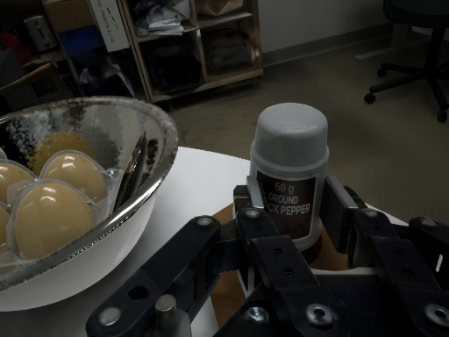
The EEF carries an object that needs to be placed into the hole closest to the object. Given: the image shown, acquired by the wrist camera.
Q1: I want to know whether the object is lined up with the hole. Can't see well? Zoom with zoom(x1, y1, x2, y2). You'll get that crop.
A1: zoom(150, 70, 390, 310)
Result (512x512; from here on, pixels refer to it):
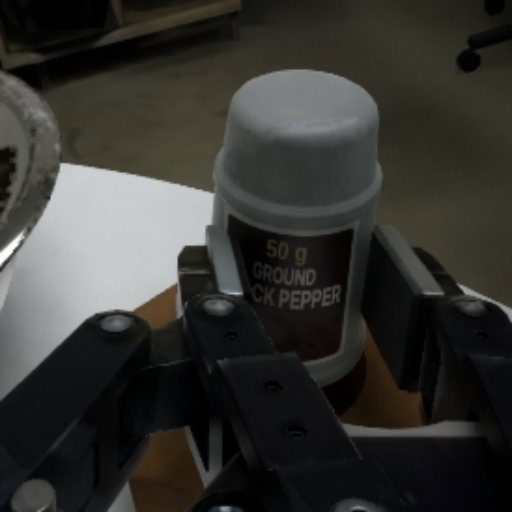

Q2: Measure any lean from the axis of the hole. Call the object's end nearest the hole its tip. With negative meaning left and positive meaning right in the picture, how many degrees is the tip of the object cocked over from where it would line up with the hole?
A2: -6°

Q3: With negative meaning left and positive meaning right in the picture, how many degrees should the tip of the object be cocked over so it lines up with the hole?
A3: 6°

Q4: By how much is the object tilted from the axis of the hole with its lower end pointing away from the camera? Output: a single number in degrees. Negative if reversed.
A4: -1

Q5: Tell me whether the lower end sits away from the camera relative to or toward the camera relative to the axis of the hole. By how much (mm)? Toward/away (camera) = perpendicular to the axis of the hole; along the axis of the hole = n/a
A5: Away, 7.0 mm

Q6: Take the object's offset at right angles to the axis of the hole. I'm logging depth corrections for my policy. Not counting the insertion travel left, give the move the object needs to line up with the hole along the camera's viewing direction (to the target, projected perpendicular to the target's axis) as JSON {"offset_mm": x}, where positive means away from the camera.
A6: {"offset_mm": -7.0}

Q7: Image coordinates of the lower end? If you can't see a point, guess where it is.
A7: (280, 328)

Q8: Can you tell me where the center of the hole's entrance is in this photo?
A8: (278, 360)

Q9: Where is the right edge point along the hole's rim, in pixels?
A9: (366, 360)

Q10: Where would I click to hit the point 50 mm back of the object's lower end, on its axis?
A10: (296, 173)

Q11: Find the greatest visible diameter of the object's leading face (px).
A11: 167 px

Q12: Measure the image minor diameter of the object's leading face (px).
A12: 118 px

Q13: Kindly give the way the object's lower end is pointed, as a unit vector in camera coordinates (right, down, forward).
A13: [0.03, 0.81, 0.59]

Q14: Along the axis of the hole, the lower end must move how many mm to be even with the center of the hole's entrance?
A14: 4.9 mm

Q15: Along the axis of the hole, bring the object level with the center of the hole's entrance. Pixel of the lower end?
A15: (280, 340)

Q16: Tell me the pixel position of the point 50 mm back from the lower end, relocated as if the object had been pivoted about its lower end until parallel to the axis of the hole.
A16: (275, 176)
